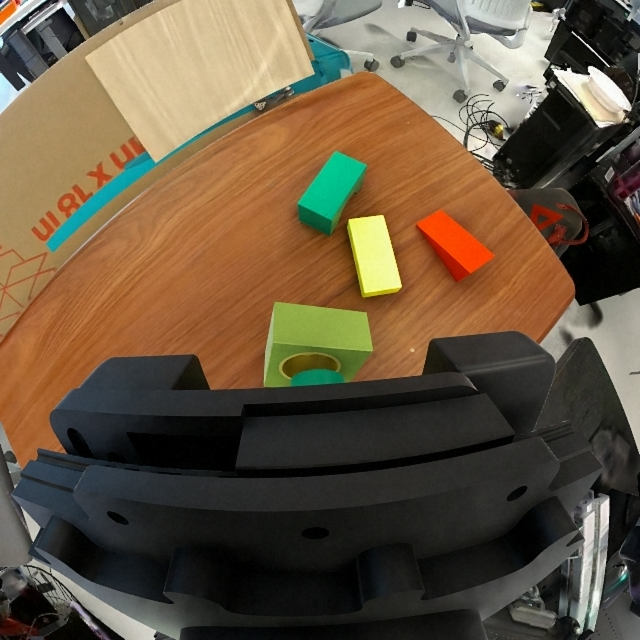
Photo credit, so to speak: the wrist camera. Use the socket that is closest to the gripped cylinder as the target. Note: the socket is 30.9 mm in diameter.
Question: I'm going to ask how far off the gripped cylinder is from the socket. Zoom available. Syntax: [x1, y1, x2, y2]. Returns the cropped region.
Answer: [250, 310, 380, 440]
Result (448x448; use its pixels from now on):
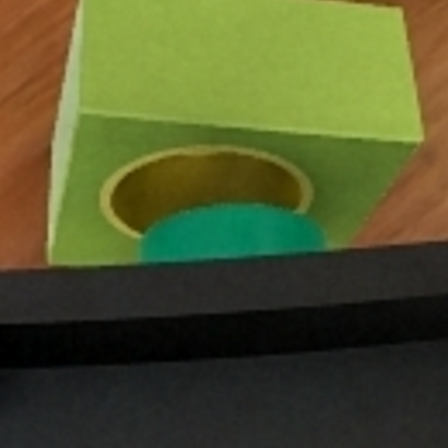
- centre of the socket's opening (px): (206, 201)
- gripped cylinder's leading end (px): (232, 244)
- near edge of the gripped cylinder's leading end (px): (231, 201)
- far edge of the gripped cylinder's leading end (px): (233, 281)
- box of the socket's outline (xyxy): [110, 151, 301, 244]
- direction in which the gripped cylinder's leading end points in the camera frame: [-0.05, -0.81, 0.58]
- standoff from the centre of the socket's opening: 7.7 mm
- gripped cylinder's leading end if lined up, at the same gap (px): (208, 244)
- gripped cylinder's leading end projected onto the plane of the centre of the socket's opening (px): (230, 201)
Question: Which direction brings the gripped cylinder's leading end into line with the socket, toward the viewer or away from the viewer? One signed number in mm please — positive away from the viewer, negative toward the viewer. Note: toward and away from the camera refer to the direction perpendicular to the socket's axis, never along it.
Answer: -0.3
